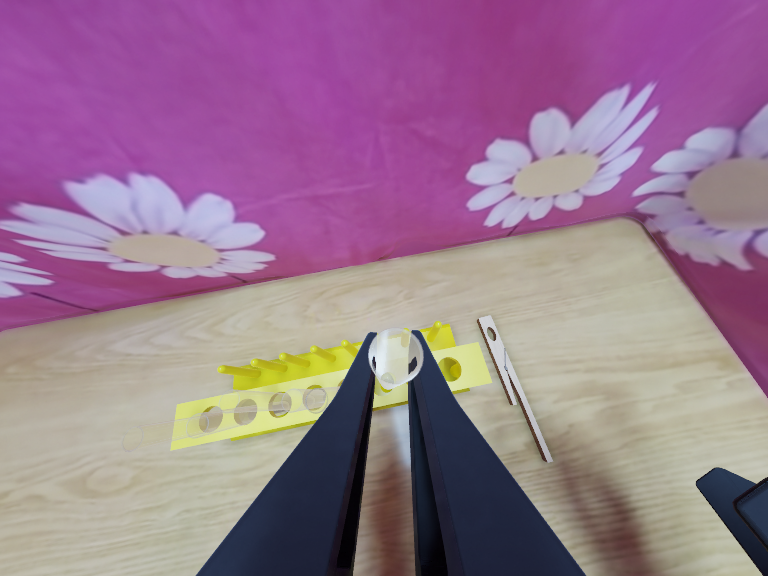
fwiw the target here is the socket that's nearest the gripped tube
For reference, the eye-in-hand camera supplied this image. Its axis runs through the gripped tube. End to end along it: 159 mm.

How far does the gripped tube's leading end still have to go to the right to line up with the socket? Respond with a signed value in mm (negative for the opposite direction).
-6.7

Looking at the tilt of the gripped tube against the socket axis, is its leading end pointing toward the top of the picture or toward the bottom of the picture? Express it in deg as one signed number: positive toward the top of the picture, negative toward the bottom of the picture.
0

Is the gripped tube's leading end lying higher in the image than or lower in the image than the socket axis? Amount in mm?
0.8 mm higher

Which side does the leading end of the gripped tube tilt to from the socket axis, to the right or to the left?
Left

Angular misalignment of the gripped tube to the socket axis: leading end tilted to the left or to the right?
Left
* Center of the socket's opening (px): (382, 383)
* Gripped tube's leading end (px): (388, 381)
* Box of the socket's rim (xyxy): [370, 370, 394, 396]
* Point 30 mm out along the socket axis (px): (379, 381)
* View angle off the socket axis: 5°
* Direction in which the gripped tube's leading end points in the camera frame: [0.00, 0.39, 0.92]
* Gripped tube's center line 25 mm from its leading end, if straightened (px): (386, 379)
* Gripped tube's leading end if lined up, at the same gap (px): (380, 382)
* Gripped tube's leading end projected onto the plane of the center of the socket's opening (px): (389, 382)
